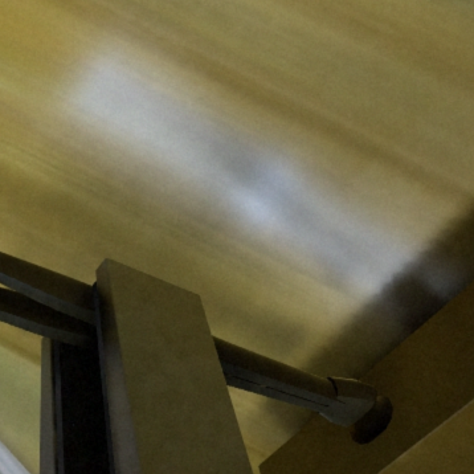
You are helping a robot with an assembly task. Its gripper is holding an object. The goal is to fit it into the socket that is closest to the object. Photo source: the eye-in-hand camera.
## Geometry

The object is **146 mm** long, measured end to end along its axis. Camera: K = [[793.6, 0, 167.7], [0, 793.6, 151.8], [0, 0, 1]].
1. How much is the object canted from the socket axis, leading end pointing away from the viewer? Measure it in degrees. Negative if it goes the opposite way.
-1.0
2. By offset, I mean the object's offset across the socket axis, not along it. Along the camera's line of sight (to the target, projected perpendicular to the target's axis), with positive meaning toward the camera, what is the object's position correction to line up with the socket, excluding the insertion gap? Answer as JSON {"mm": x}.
{"mm": -2.5}
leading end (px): (362, 407)
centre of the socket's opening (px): (371, 420)
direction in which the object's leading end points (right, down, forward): [0.81, 0.39, 0.45]
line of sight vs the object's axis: 44.4°
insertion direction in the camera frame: [0.80, 0.39, 0.46]
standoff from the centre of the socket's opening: 6.9 mm
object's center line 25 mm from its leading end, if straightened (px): (288, 381)
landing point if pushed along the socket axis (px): (380, 414)
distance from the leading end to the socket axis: 3.4 mm
